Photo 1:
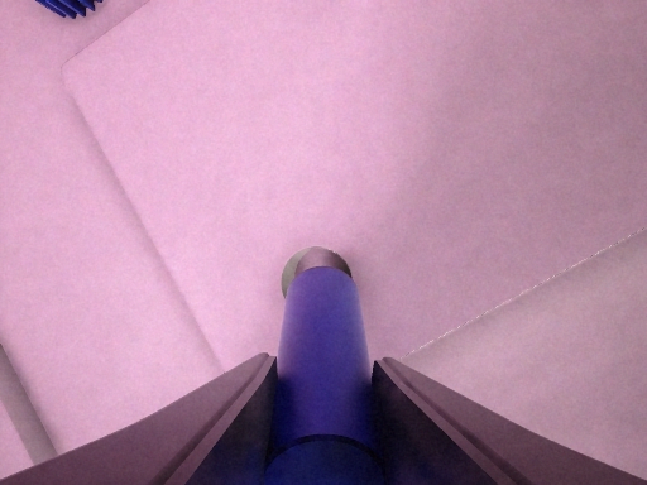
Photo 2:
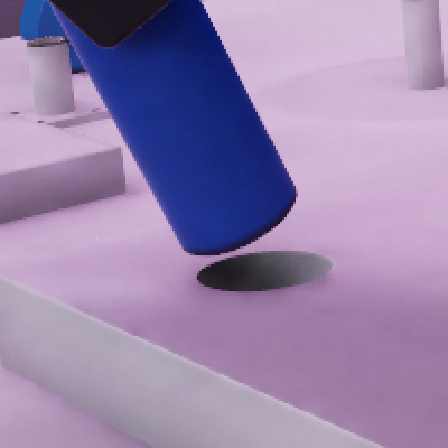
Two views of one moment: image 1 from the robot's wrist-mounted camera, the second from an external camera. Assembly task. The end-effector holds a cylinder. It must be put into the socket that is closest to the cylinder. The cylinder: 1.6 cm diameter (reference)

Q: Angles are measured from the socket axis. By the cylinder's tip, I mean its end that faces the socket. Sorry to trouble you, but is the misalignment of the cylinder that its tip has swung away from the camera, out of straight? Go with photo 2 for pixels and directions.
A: Yes

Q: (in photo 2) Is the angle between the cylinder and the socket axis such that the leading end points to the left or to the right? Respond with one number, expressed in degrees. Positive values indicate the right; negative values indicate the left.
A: 20

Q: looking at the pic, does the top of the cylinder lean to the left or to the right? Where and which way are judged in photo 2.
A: left

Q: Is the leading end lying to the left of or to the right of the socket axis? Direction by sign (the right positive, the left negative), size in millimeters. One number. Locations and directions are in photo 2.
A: -2.5

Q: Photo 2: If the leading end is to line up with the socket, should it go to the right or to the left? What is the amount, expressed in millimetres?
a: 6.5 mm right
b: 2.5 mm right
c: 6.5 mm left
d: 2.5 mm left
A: b

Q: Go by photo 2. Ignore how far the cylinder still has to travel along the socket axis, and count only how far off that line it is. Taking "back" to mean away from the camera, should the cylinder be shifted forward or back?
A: back

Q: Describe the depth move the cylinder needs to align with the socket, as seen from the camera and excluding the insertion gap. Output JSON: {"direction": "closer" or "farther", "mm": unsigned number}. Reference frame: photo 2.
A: {"direction": "farther", "mm": 2.9}

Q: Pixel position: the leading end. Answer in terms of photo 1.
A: (322, 298)

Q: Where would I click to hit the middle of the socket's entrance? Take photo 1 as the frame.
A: (316, 283)

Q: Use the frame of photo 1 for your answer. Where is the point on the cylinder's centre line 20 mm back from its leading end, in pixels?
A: (323, 351)

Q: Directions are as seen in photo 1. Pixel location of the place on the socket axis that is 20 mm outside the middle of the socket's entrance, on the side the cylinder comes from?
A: (297, 293)

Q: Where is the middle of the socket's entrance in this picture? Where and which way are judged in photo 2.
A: (264, 269)

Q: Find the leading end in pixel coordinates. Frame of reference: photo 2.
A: (240, 220)

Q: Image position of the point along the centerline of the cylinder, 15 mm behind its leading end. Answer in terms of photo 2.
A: (187, 119)

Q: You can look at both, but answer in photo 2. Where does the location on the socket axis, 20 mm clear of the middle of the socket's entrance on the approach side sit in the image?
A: (250, 114)

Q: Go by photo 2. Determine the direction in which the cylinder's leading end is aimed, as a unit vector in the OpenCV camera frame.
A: [0.41, 0.82, 0.40]

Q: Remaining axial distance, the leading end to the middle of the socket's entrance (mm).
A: 7.4 mm

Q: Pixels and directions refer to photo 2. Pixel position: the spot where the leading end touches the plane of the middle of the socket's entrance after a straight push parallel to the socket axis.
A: (246, 277)

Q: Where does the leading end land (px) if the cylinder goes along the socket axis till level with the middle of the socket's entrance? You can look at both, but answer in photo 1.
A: (328, 294)
